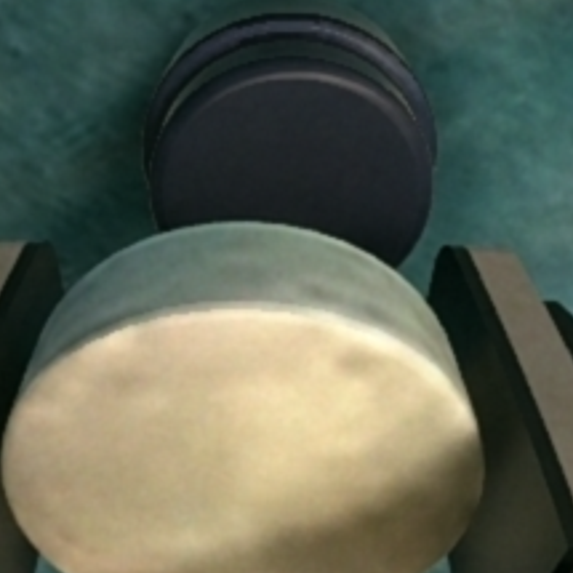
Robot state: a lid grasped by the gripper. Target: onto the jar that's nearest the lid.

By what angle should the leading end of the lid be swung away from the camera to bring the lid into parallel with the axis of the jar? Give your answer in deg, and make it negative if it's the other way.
-3
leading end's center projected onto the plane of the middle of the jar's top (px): (251, 259)
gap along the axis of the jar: 0.026 m

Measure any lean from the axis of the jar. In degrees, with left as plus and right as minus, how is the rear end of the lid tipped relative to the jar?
-2°
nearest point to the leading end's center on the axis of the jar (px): (296, 345)
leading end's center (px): (243, 410)
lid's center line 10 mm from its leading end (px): (242, 492)
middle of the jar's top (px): (291, 201)

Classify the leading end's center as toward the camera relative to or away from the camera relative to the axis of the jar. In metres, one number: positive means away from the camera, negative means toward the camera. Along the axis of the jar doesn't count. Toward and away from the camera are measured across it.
0.008

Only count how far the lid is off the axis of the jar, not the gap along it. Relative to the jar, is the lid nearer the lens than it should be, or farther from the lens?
Farther
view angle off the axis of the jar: 28°
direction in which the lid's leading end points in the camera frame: [-0.02, -0.67, 0.74]
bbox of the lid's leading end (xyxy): [33, 218, 453, 537]

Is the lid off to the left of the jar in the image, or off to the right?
It's off to the left.

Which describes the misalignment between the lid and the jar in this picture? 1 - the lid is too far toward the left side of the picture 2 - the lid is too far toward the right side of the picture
1
